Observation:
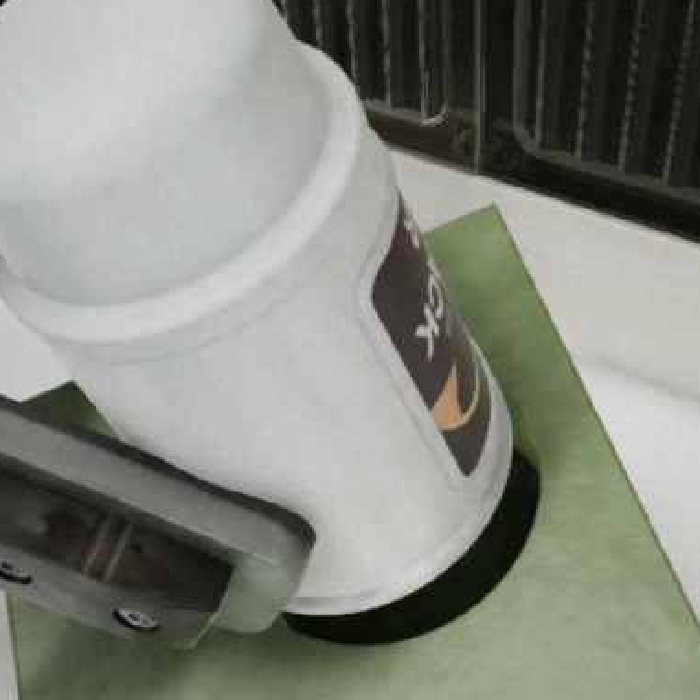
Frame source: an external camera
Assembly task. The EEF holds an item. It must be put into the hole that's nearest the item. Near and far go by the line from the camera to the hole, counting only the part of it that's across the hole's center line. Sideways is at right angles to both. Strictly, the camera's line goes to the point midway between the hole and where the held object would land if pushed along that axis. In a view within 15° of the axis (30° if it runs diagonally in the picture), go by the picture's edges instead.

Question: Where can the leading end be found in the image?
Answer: [351, 465]
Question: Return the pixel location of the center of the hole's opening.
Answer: [374, 485]
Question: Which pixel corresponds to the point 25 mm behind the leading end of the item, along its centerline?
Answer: [276, 355]
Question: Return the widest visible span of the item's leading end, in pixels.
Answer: 330
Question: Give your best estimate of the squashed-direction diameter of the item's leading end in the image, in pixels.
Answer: 265
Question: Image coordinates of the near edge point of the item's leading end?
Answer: [425, 590]
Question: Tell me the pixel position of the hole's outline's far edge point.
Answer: [305, 371]
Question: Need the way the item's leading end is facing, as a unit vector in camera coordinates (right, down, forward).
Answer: [0.34, 0.50, 0.80]
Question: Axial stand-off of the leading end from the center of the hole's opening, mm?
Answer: 5.0 mm
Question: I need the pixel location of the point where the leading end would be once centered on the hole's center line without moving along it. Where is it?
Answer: [365, 470]
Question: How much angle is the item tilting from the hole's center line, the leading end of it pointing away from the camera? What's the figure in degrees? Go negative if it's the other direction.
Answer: -6
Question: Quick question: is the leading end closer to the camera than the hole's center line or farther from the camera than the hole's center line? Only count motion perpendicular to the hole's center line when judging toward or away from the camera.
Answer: farther
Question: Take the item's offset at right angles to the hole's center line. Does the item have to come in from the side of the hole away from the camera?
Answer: Yes
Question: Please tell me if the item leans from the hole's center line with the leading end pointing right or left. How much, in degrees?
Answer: 2° right
